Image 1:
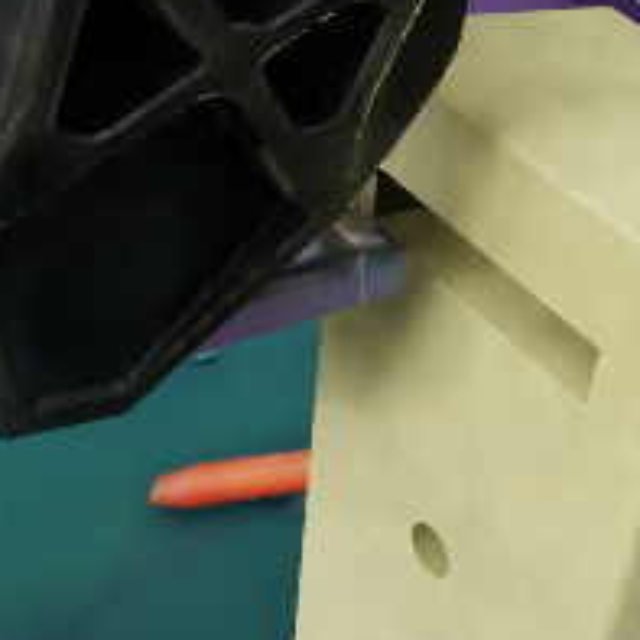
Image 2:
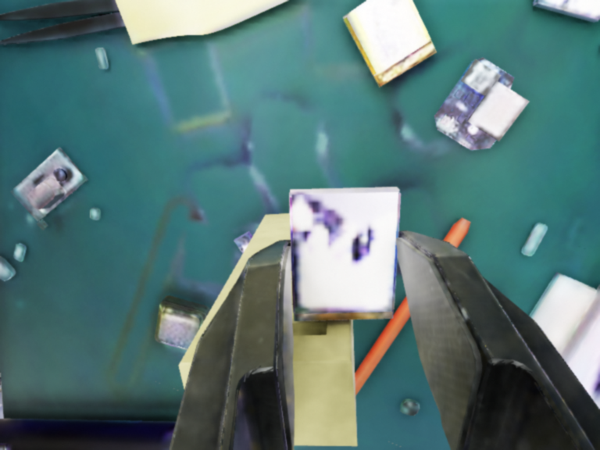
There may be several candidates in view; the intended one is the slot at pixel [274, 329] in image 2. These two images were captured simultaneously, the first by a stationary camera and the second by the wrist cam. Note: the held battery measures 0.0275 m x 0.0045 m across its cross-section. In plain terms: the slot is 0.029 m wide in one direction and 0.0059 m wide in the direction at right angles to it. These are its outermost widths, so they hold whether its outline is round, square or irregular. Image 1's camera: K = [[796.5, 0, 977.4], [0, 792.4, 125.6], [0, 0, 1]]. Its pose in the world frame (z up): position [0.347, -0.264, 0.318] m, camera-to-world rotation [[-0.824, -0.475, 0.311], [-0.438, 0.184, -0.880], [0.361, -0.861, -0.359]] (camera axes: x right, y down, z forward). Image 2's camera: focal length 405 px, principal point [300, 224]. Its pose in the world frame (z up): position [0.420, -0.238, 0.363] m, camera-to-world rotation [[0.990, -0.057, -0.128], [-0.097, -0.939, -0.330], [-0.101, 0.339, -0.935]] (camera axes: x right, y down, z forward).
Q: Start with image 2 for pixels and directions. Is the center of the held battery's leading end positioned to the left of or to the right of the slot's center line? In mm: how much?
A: 19.1 mm right

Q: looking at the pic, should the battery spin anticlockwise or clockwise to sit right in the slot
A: clockwise

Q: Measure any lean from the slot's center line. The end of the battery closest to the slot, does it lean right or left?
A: It leans left.

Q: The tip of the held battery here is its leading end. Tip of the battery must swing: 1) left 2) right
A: 2
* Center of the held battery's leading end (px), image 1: [323, 202]
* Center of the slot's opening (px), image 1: [476, 279]
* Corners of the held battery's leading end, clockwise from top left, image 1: [254, 122], [402, 248], [401, 293], [257, 163]
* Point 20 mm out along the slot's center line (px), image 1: [155, 393]
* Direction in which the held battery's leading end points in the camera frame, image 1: [0.50, -0.17, 0.85]
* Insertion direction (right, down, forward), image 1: [0.44, -0.18, 0.88]
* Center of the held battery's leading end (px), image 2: [342, 316]
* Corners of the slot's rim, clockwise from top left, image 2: [227, 324], [327, 322], [326, 334], [221, 337]
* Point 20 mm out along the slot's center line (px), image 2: [265, 264]
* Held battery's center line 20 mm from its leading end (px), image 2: [343, 249]
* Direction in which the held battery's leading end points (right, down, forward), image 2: [0.02, 0.95, 0.32]
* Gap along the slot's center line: 1.7 mm
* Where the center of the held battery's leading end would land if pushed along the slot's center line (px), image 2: [342, 321]
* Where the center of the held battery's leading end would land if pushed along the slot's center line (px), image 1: [344, 197]
